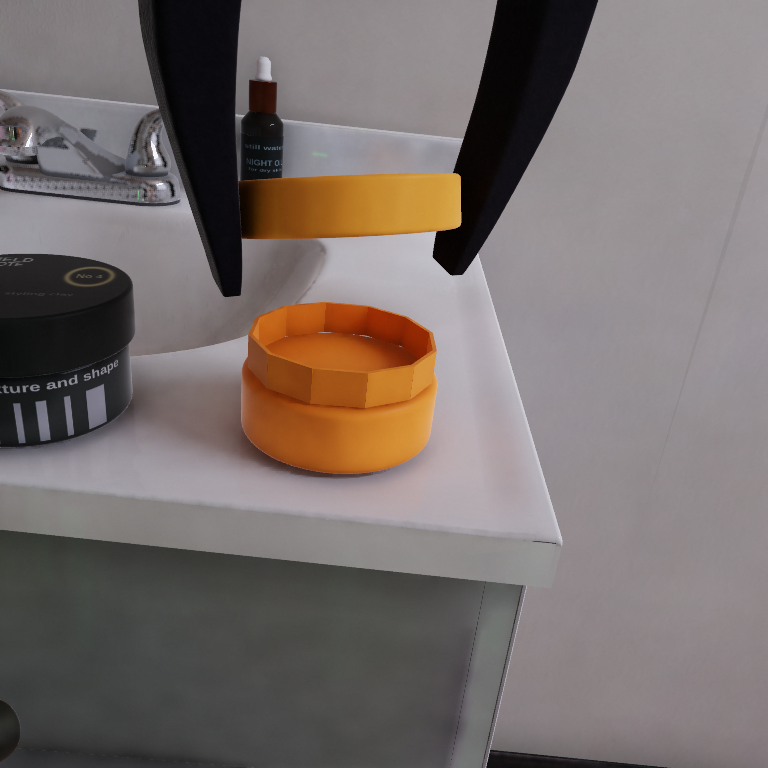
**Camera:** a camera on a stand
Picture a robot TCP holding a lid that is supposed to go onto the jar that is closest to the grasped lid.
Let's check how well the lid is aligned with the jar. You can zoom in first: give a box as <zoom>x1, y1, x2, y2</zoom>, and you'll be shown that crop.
<zoom>180, 160, 530, 510</zoom>
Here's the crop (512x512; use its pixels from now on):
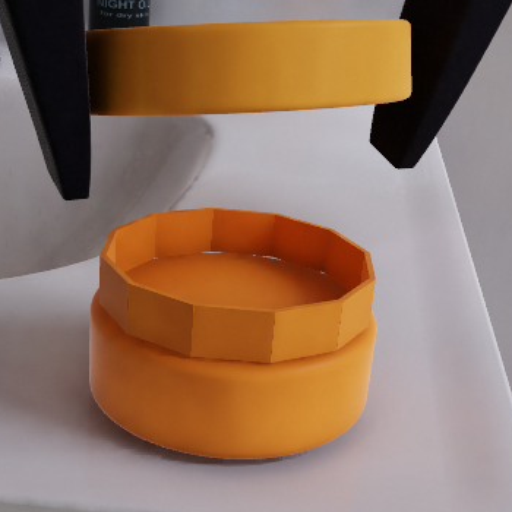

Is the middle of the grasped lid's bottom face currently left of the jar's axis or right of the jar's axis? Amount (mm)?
left, 2.1 mm

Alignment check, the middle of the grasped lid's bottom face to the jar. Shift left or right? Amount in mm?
right, 2.1 mm
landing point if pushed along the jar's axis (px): (230, 264)
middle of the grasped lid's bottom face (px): (242, 104)
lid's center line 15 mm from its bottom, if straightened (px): (247, 34)
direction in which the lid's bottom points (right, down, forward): [0.04, 0.96, 0.26]
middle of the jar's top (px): (240, 252)

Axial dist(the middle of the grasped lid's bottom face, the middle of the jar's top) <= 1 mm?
no
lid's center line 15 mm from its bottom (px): (238, 33)
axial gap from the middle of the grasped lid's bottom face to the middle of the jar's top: 38.0 mm

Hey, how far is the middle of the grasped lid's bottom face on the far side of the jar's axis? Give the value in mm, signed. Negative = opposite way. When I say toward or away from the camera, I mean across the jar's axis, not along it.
-7.8

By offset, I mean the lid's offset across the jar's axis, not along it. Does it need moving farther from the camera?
Yes.

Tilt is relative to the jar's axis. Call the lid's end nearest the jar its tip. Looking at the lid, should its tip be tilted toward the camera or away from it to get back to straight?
away

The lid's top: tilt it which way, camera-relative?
Toward the camera.
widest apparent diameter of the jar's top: 275 px
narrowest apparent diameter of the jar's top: 101 px
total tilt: 13°
